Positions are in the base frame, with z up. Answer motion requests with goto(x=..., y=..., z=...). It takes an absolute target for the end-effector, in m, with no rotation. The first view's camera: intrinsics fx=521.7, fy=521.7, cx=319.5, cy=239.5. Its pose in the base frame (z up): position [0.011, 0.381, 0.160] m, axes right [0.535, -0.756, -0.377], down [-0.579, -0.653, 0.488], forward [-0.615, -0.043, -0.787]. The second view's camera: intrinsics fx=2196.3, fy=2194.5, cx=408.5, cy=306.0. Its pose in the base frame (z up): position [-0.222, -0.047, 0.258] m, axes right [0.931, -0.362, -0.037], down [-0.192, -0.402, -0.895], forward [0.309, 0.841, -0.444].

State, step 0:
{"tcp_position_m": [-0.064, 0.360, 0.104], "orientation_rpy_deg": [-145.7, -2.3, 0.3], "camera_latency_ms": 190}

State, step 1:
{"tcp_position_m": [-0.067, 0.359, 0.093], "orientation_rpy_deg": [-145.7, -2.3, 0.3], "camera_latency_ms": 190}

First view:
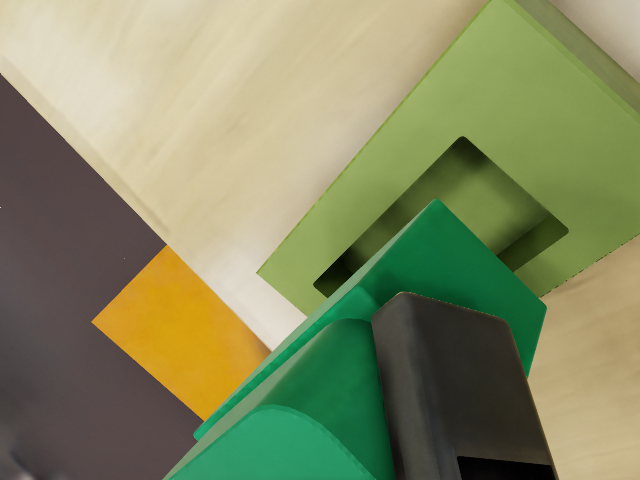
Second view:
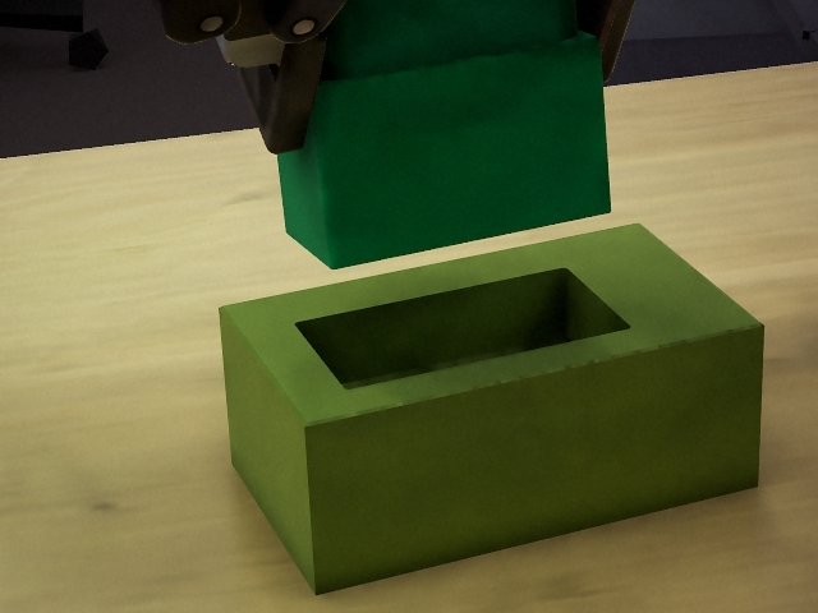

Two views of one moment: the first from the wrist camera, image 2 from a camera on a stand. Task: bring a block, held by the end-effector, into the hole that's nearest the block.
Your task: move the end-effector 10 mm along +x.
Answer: goto(x=-0.057, y=0.359, z=0.093)
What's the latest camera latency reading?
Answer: 190 ms
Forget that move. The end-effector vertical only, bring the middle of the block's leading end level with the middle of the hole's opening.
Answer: goto(x=-0.067, y=0.359, z=0.068)
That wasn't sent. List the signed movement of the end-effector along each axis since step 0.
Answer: [-0.003, -0.001, -0.011]
